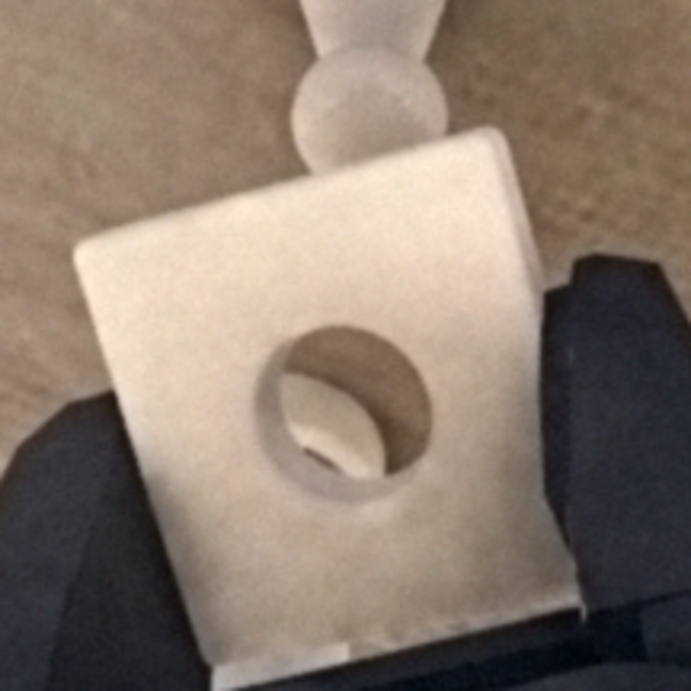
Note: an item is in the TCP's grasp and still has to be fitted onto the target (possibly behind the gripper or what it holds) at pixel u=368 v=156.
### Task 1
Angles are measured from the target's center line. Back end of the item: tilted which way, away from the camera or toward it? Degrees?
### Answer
Toward the camera, 24°

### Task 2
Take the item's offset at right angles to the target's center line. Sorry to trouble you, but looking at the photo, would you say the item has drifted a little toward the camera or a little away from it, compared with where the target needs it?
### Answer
away

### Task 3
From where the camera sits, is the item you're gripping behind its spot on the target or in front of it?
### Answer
Behind

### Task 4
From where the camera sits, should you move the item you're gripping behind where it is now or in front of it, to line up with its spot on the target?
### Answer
In front

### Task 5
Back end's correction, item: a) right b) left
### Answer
a

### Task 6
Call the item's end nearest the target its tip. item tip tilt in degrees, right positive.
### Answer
13

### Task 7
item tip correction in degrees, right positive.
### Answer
-13

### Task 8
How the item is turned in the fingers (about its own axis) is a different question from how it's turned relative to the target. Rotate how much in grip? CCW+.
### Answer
+2°

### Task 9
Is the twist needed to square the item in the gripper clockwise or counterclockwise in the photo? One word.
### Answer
counterclockwise

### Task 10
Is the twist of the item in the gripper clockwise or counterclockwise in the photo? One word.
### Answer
clockwise
